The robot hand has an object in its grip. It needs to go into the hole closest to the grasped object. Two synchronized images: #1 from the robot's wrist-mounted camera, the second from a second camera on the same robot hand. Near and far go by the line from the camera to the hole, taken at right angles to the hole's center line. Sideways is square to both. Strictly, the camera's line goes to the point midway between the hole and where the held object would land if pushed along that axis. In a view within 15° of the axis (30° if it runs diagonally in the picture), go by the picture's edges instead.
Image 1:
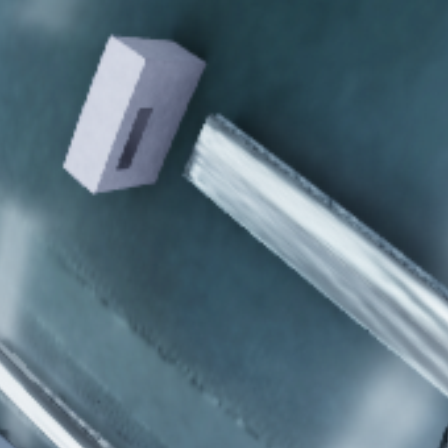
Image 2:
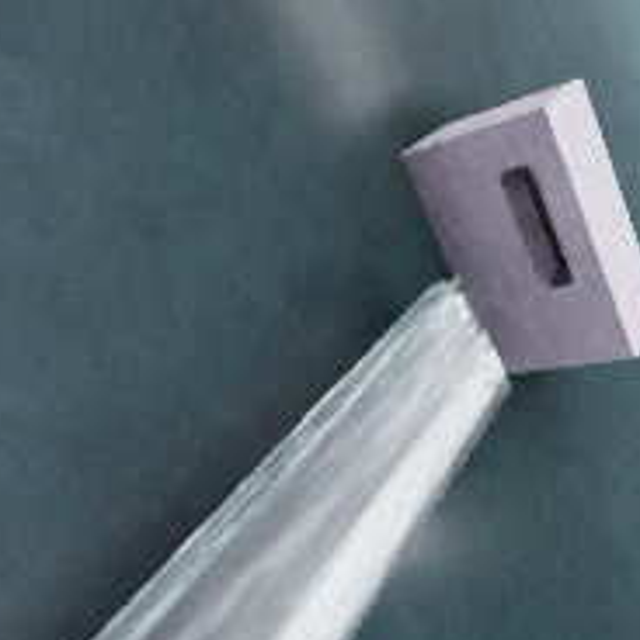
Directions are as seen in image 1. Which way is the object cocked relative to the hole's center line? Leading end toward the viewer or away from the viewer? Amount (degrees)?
away, 4.0 degrees
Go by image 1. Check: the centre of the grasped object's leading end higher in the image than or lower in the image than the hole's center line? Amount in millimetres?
higher, 13.8 mm
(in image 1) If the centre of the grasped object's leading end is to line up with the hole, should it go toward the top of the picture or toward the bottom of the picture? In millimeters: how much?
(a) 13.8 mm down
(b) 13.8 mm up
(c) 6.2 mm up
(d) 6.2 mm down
a
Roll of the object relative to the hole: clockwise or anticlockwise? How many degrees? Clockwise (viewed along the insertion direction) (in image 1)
anticlockwise, 0.2 degrees
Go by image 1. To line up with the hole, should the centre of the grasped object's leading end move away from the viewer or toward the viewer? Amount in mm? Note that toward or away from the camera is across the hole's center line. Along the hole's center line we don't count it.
toward, 2.6 mm
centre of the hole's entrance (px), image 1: (134, 139)
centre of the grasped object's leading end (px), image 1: (201, 144)
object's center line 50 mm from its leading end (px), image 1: (296, 221)
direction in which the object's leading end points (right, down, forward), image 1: [-0.74, -0.60, 0.30]
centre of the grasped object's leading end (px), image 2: (473, 336)
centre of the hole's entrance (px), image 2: (536, 229)
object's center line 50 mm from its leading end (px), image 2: (354, 490)
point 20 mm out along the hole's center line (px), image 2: (497, 269)
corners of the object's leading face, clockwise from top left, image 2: (433, 281), (462, 273), (512, 389), (483, 394)
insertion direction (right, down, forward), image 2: [0.46, -0.49, 0.74]
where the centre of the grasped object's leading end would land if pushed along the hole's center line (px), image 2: (521, 282)
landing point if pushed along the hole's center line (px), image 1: (158, 113)
